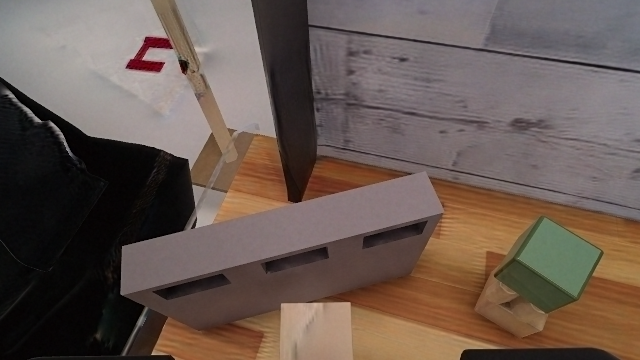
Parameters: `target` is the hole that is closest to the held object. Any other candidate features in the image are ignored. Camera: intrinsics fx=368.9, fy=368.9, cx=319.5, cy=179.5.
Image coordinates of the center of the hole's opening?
(296, 260)

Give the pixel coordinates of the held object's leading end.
(316, 304)

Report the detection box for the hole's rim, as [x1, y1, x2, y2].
[260, 246, 328, 274]

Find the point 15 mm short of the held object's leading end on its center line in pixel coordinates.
(316, 342)

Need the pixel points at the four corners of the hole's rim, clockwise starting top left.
(260, 263), (327, 246), (328, 258), (266, 274)

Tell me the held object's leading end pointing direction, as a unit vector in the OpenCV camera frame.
[-0.01, -0.89, 0.45]

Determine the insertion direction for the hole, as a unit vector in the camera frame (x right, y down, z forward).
[-0.24, -0.83, 0.51]

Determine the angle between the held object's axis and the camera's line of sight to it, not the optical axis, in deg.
82.0°

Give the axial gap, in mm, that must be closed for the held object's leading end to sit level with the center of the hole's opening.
21.9 mm

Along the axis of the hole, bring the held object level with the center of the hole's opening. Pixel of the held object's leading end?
(304, 257)

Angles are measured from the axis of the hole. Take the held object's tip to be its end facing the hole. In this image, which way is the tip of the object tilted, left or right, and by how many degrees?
Right, 13.3 degrees

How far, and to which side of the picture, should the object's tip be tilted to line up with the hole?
13.3° to the left

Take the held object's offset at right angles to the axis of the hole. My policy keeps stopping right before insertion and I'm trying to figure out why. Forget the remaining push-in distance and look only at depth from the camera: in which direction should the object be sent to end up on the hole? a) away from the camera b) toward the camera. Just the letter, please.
a

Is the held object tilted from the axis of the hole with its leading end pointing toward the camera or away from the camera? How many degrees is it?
Toward, 4.4°

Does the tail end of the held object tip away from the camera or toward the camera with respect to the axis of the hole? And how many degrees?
Away, 4.4°
